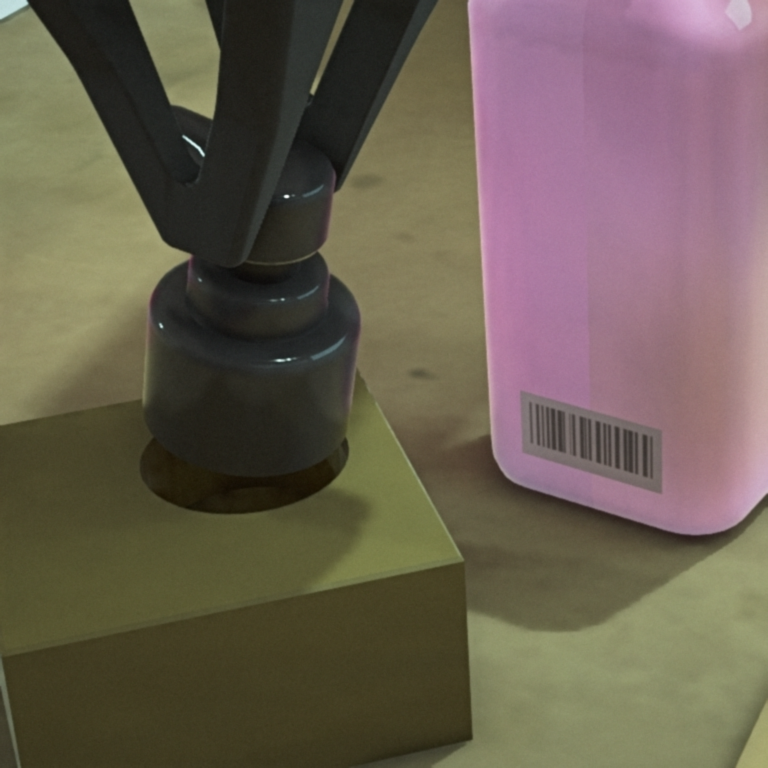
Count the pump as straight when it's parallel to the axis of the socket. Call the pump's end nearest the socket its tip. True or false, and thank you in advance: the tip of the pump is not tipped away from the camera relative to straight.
False
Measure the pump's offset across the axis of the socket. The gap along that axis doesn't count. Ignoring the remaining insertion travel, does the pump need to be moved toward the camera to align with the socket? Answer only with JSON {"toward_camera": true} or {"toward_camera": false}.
{"toward_camera": true}
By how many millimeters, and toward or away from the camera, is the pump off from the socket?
1.6 mm away from the camera.
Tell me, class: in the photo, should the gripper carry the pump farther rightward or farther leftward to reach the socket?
It should carry it farther leftward.
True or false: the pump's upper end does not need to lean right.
true
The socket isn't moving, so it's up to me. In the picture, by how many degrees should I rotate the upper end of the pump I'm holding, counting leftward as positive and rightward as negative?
9°
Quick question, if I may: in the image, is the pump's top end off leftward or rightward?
It is off 9° rightward.
